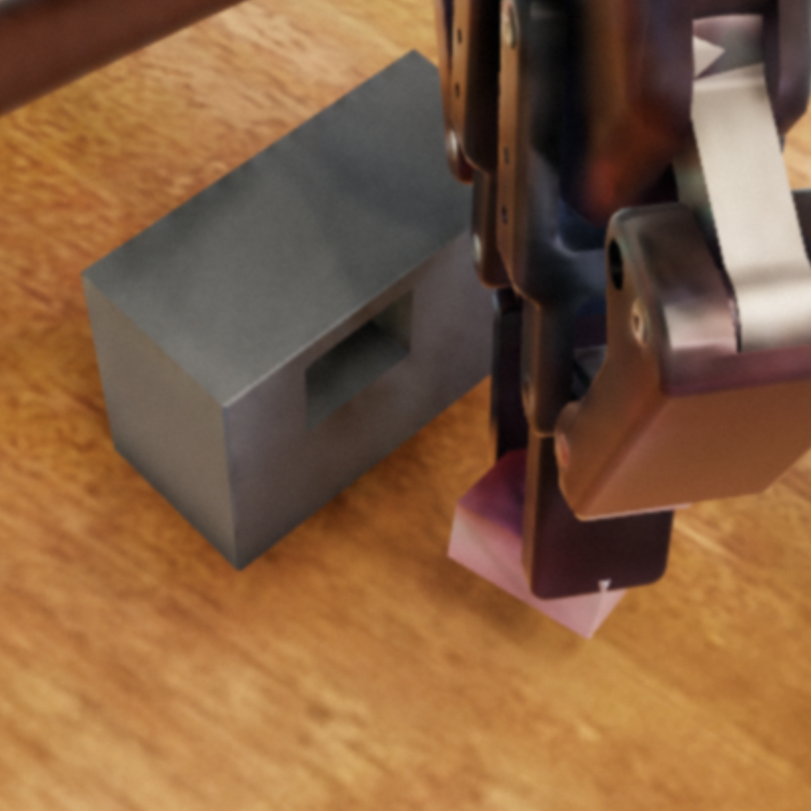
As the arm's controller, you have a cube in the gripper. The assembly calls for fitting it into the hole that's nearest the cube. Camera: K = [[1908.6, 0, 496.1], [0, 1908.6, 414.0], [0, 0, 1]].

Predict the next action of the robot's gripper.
Swing the cube's tail end 4.2° down in the image and 3.8° towards the camera, pivoting on its leading end. Shift the cube 2 mm towards the camera. Then push it straight in.
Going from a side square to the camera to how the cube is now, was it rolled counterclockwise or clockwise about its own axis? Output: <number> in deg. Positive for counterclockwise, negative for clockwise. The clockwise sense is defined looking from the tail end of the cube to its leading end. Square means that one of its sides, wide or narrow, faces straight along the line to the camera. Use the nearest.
-27.7
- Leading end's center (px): (497, 484)
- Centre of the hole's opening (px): (359, 360)
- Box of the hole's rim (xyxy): [304, 287, 413, 432]
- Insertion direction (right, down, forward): [-0.70, -0.62, 0.34]
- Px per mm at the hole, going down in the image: 5.9
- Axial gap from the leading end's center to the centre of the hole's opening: 32 mm
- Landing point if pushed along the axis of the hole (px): (364, 364)
